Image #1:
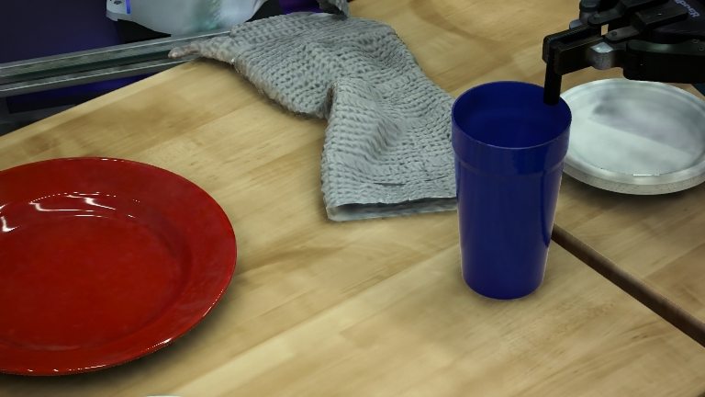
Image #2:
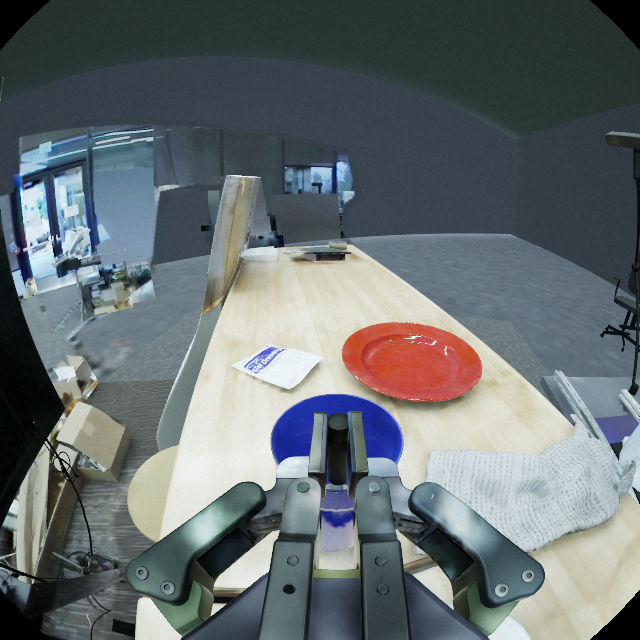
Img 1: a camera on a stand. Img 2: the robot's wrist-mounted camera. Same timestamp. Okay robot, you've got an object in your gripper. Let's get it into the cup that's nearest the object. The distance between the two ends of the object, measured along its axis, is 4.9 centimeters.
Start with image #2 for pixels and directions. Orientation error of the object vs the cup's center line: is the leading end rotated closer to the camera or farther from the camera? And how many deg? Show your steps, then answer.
Leading end at (338, 476)
30 mm back along its center line: (338, 445)
If it were straight, that would be at (339, 444)
The difference has a component of 1.1 px closer to the camera
At about 1.5 px/mm, that's 1.1 / 1.5 = 0.7 mm
Its top leans asin(0.7 / 30) = 1° that way, so its leading end points farther from the camera
Answer: Farther, 1°
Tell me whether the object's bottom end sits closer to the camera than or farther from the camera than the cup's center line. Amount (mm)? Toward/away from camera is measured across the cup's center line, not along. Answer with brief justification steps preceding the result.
Image #2: leading end at (338, 476), cup at (337, 435)
Image #1: leading end at (551, 100), cup at (511, 113)
Let g be the gap along the axis, d the offset away from image #2's camera, and s the offset to the right in image #2
s ≈ 1.7 mm
In image #2 it looks -24.6 mm out along the axis: 0.67 g + 0.74 d - 0.01 s = -24.6
In image #1 it looks 10.8 mm out along the axis: 0.83 g - 0.28 d + 0.49 s = 10.8
Solving: g = 0.6 mm, d = -33.8 mm
Answer: Closer, 33.8 mm
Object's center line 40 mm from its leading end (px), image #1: (555, 54)
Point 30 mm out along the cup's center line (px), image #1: (513, 79)
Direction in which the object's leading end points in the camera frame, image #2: [0.03, 0.89, 0.45]
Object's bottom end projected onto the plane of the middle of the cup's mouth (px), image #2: (338, 477)
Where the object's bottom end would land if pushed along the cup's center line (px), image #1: (550, 101)
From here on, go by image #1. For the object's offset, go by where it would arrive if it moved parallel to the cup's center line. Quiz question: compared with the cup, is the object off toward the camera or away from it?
Away from it
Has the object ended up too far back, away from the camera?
Yes
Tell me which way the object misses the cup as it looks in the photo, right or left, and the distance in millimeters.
Right, 28.0 millimeters
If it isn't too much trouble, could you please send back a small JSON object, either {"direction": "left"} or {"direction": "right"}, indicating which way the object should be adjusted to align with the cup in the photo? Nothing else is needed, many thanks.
{"direction": "left"}
